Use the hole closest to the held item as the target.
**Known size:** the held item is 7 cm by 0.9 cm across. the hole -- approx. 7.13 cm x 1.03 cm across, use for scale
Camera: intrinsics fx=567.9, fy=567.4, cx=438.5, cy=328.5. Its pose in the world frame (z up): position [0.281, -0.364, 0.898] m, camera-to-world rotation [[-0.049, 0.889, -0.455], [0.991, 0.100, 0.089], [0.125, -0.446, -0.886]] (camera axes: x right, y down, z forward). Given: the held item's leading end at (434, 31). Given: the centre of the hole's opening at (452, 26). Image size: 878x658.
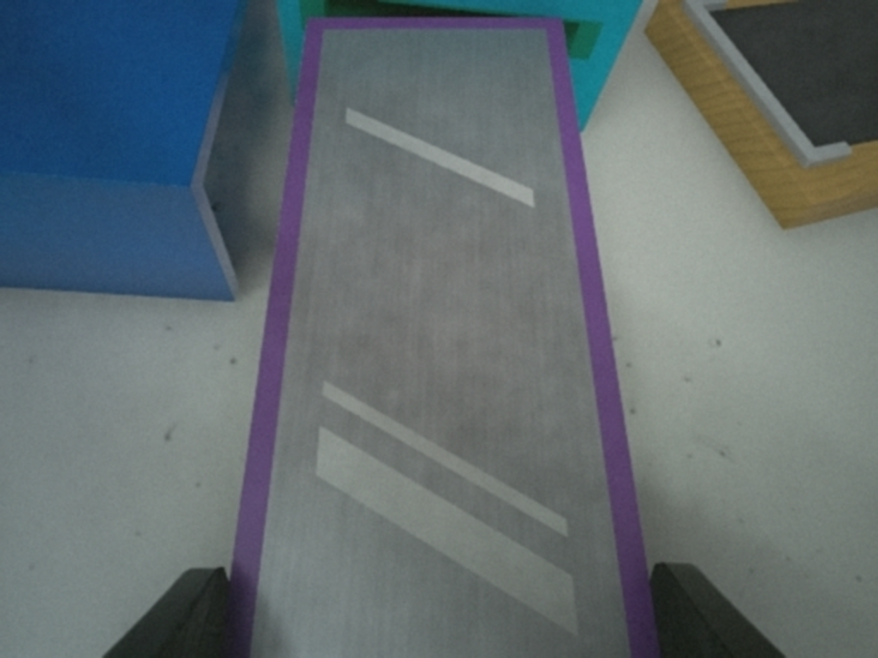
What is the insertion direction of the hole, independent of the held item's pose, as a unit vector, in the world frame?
[-1.00, -0.06, 0.00]
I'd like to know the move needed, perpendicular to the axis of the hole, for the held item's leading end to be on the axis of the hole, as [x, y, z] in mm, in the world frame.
[-0.3, 4.9, 0.6]
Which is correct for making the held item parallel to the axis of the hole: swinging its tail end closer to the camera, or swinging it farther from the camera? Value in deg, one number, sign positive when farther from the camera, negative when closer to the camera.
-1
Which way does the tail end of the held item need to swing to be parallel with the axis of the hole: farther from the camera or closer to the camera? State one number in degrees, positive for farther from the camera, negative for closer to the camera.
-1
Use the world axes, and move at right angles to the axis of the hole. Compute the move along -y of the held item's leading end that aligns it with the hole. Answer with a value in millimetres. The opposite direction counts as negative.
-4.9
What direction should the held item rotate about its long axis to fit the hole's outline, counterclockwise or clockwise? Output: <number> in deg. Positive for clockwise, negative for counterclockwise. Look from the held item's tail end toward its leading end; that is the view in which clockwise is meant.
+7
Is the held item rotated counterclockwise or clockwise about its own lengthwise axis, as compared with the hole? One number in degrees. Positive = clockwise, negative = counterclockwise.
-7
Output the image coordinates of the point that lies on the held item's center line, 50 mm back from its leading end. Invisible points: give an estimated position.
(436, 169)
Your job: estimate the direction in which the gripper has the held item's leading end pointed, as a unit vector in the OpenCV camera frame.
[-0.01, -0.90, 0.43]
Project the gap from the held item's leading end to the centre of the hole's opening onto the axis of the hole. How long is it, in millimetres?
2.0 mm
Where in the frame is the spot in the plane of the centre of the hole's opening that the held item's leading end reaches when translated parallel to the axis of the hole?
(434, 26)
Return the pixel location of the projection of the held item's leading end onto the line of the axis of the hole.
(452, 31)
